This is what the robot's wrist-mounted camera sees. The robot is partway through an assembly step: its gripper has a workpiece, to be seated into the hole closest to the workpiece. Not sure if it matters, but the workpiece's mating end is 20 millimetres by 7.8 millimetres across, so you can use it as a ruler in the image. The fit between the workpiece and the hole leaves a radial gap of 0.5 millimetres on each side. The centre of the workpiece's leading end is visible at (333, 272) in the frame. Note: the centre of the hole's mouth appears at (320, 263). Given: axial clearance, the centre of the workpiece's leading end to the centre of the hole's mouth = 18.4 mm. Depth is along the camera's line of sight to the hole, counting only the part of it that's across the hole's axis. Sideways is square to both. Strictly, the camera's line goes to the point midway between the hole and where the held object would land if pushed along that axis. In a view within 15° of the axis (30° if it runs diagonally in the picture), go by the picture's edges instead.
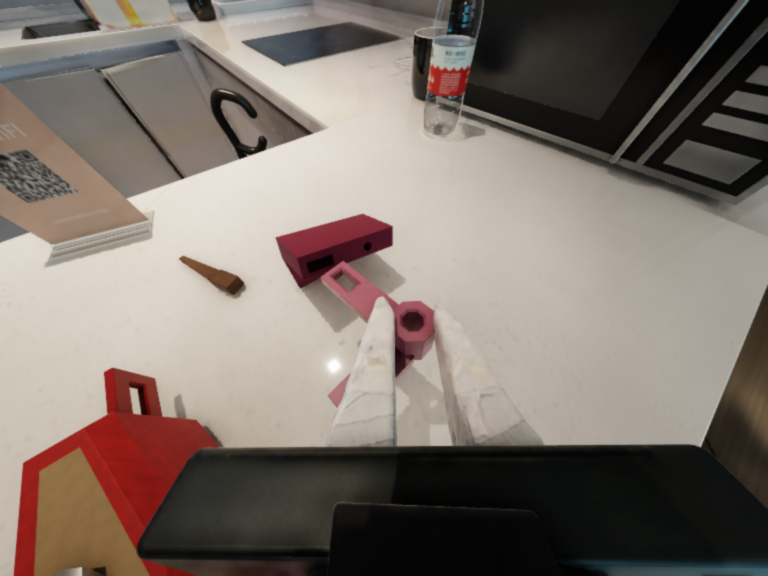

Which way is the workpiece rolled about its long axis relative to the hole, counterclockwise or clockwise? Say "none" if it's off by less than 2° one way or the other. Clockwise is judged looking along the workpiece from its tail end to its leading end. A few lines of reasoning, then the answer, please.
Across its leading end, its midline runs from (321, 280) to (344, 264)
Matched to the hole, that would run from (321, 278) to (344, 266)
So it's rolled about 14° counterclockwise
Answer: counterclockwise

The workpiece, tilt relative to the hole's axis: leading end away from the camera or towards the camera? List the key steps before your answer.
Leading end at (333, 272)
50 mm back along its center line: (383, 314)
If it were straight, that would be at (376, 307)
The difference has a component of 12.5 px away from the camera
At about 1.05 px/mm, that's 12.5 / 1.05 = 11.9 mm
Its tail end leans asin(11.9 / 50) = 14° that way, so its leading end points towards the camera
Answer: towards

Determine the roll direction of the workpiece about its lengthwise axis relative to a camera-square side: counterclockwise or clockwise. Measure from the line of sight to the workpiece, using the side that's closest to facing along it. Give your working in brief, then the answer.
Across its leading end, its midline runs from (321, 280) to (344, 264)
Square to the camera, that would run from (323, 283) to (342, 261)
So it's rolled about 19° clockwise
Answer: clockwise

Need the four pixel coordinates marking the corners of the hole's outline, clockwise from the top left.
(306, 263), (332, 253), (334, 264), (309, 273)

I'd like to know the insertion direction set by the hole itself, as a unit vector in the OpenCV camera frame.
[-0.62, -0.44, 0.65]

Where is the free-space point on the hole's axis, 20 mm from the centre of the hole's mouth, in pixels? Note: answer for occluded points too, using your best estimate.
(333, 274)

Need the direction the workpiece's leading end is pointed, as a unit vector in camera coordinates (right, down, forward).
[-0.71, -0.55, 0.45]

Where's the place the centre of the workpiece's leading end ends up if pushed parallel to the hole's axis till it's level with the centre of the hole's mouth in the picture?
(321, 262)
